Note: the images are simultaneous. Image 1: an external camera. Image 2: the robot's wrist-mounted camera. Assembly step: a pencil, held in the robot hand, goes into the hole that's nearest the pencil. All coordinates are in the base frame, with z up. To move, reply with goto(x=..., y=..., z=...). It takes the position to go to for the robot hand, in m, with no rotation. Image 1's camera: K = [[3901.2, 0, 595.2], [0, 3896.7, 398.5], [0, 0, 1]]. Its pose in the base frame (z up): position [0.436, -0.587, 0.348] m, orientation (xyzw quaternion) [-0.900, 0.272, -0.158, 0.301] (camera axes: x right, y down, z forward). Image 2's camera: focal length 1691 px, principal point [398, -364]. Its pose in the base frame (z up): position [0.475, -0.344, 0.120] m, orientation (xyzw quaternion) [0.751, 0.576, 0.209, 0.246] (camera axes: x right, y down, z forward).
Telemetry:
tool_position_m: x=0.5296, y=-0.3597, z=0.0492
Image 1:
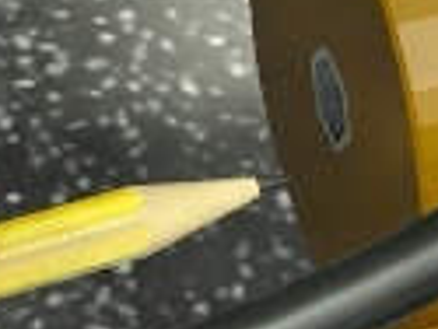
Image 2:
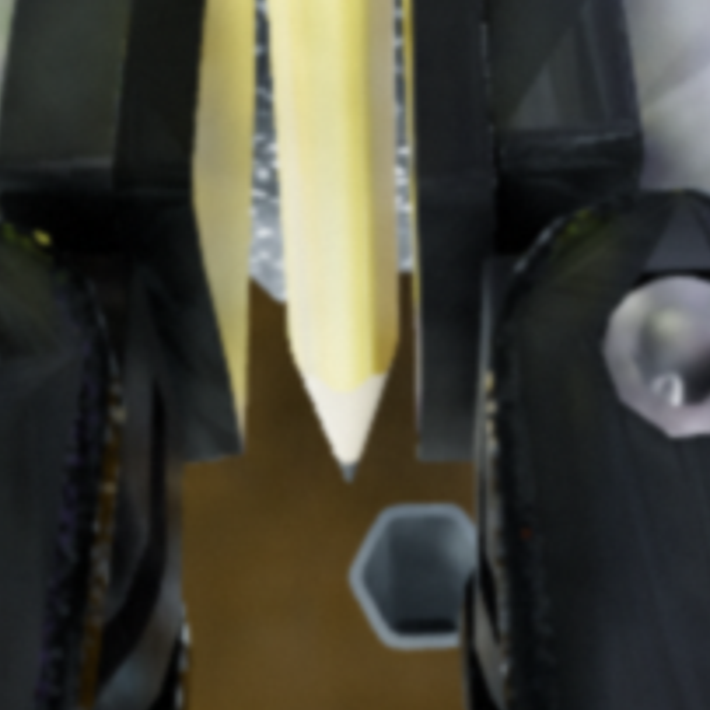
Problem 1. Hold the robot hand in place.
goto(x=0.5296, y=-0.3597, z=0.0492)
